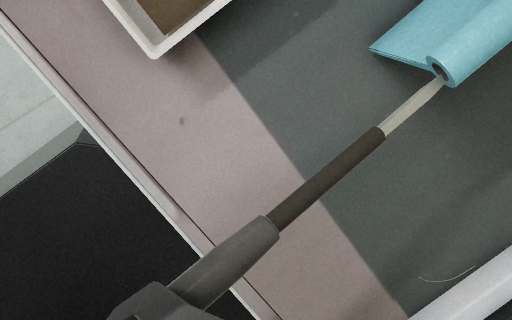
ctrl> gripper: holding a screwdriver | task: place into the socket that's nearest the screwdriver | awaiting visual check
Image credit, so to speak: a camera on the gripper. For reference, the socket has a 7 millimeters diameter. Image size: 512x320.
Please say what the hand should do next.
Tilt the screwdriver's rear end 17° away from the viewer, pivoting on its leading end. Shift the screwdriver 2.3 mm toward the top of the picture. Then push it straight in.
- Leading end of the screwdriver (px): (443, 78)
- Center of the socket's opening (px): (440, 71)
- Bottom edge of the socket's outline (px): (447, 80)
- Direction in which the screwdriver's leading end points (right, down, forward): [0.76, -0.62, 0.20]
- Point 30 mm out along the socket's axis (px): (366, 133)

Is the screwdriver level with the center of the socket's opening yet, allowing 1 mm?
Yes
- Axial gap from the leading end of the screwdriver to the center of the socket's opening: 0.8 mm
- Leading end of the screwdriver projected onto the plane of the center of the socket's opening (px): (445, 77)
